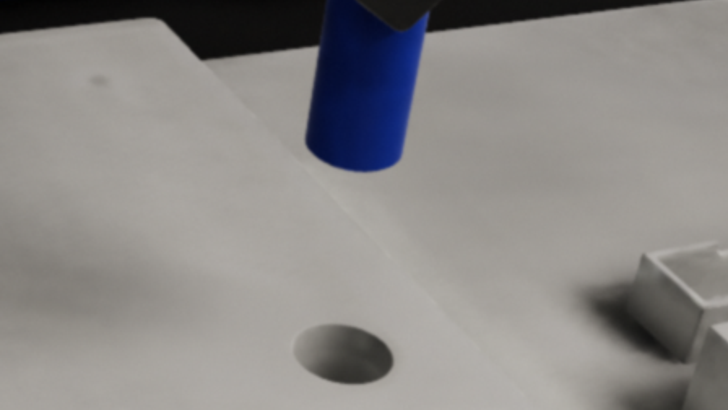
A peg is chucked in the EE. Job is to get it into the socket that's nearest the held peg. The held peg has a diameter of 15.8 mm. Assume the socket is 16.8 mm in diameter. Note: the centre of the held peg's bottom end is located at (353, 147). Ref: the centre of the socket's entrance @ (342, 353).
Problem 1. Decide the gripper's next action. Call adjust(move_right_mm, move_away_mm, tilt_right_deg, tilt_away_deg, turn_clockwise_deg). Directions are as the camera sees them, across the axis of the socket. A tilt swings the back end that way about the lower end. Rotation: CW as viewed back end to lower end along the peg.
adjust(4.8, -3.1, 1, 1, 0)

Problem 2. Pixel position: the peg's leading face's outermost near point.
(348, 172)

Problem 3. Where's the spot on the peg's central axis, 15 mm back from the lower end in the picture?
(367, 65)

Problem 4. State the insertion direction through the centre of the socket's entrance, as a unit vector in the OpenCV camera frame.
[-0.15, 0.81, 0.56]

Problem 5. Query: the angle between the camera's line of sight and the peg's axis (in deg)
60

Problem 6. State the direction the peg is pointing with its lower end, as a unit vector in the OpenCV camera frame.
[-0.13, 0.81, 0.58]

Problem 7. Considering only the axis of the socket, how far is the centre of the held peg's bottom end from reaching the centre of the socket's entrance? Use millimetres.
37 mm

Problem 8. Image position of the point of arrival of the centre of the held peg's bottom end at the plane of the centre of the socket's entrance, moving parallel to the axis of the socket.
(316, 337)

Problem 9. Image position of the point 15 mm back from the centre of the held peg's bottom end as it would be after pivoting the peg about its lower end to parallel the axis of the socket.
(369, 64)

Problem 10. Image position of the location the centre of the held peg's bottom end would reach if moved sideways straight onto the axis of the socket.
(381, 162)
